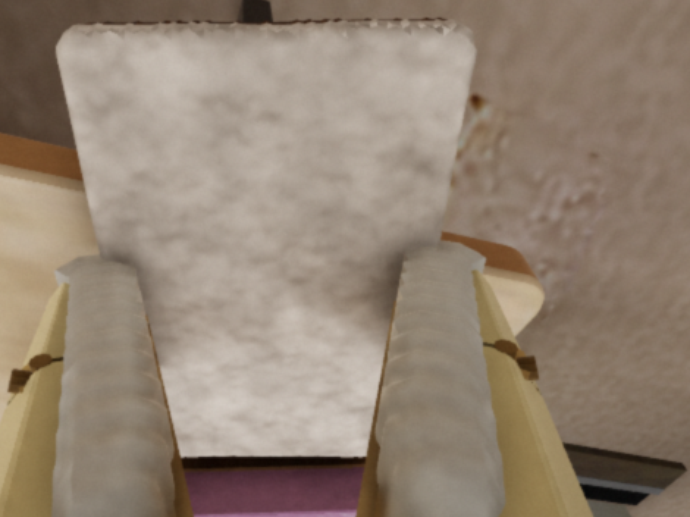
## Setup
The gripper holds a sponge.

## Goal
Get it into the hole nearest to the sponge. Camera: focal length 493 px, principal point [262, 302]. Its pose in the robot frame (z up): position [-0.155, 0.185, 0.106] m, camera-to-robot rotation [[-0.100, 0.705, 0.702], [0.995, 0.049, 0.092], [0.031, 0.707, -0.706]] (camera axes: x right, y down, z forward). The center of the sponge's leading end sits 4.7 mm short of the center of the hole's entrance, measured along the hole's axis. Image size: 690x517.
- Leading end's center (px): [270, 442]
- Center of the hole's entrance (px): [251, 441]
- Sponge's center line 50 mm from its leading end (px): [268, 295]
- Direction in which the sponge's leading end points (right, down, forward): [0.02, 0.84, 0.54]
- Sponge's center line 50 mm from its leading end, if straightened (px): [267, 326]
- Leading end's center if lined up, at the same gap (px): [250, 433]
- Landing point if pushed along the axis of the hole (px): [270, 450]

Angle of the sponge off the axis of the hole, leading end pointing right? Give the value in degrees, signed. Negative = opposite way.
-1

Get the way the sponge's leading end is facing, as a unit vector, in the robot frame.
[0.97, 0.11, 0.21]

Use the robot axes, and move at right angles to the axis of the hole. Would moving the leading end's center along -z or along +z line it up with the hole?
-z

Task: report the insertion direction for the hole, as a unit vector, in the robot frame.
[0.99, 0.12, 0.00]

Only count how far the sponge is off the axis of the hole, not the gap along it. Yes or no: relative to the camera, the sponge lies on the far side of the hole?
No

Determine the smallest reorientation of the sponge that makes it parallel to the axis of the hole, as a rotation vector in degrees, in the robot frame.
[-2, 12, 1]

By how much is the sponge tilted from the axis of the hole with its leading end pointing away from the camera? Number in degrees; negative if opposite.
-12

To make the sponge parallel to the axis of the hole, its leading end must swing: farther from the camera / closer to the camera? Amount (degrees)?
Farther, 12 deg

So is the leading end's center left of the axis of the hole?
No

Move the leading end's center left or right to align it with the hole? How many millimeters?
Left, 5.6 mm

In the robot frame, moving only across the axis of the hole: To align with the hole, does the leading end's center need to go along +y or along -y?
-y

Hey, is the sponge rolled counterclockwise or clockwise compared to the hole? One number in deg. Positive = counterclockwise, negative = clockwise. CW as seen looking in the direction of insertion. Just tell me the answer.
-1

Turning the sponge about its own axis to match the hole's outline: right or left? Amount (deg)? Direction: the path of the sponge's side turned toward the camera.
Right, 1 deg
